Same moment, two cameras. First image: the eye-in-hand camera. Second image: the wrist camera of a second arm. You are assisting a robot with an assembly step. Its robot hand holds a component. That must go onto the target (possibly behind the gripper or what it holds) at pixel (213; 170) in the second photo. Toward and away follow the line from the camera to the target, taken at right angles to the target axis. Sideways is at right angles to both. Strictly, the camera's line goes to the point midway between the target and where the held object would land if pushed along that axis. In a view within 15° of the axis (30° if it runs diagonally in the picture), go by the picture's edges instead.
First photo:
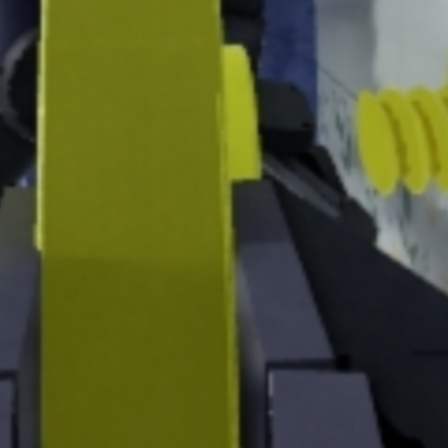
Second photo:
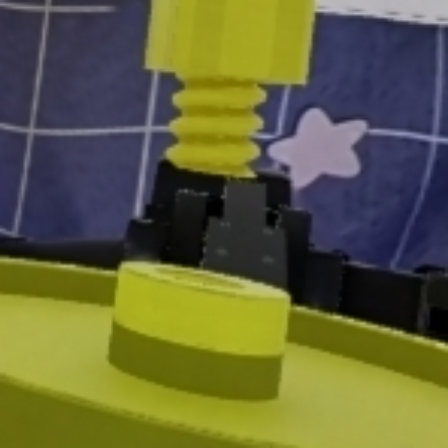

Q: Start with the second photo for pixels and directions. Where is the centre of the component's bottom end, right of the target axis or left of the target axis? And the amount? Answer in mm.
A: Right, 1 mm
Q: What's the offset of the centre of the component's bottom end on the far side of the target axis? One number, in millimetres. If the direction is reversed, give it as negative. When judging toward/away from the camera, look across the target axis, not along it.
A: +3
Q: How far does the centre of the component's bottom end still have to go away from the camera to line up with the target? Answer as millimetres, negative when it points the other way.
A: -3
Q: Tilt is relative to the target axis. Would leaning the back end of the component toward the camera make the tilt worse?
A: Yes
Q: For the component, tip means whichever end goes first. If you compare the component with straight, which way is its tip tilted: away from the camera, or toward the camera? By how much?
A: Away from the camera, 3 degrees
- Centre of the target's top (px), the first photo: (370, 139)
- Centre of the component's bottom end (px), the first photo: (247, 145)
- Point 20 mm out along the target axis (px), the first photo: (279, 142)
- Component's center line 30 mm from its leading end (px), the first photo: (105, 149)
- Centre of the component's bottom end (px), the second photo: (203, 278)
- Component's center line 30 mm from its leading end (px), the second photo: (187, 399)
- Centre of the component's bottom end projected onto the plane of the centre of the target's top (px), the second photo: (216, 170)
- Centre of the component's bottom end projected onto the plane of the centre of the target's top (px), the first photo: (374, 140)
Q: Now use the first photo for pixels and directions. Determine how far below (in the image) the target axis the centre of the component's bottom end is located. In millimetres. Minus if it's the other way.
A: 0
